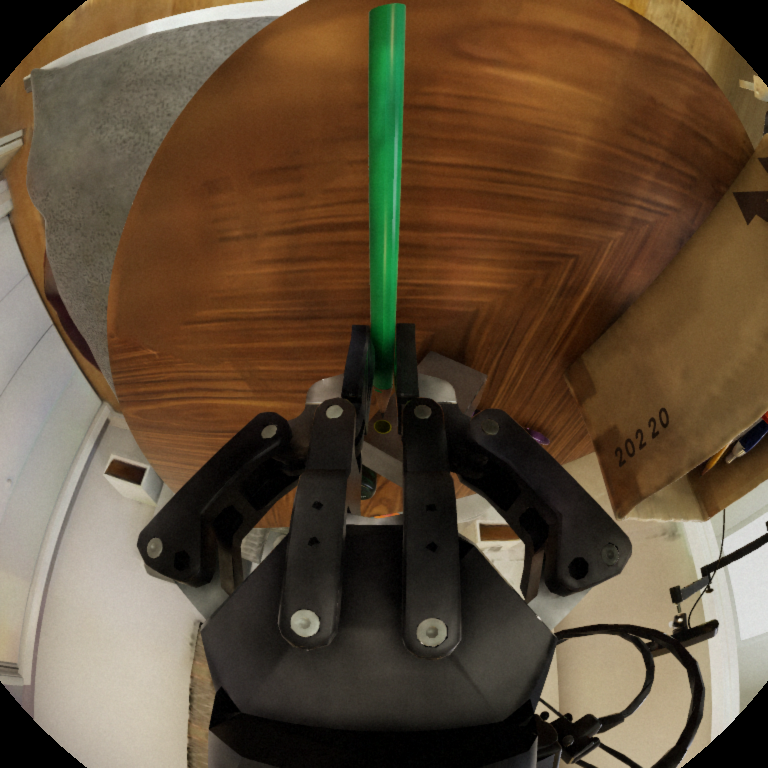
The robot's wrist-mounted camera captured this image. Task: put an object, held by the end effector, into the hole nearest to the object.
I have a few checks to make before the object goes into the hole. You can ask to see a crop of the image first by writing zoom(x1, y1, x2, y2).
zoom(330, 360, 430, 460)
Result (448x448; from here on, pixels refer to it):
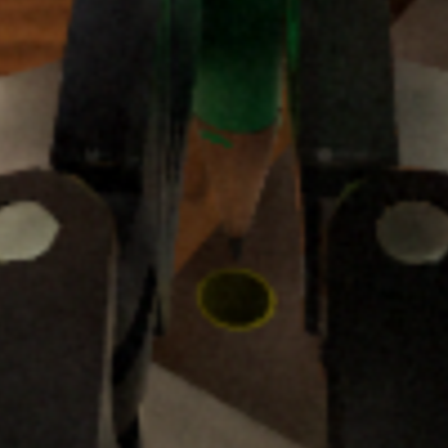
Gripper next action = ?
Shift the object 3.6 mm toward the camera. Then guide it straight in.
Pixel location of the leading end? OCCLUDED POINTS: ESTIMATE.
(236, 259)
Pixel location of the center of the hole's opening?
(235, 298)
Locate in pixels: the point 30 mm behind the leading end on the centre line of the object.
(238, 61)
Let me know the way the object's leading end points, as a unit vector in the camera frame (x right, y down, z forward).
[-0.01, 0.68, 0.73]
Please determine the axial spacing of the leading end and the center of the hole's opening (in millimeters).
2.1 mm
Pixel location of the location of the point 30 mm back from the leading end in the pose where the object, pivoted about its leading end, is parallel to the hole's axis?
(235, 60)
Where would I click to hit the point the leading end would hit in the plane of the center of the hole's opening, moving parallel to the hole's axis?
(236, 271)
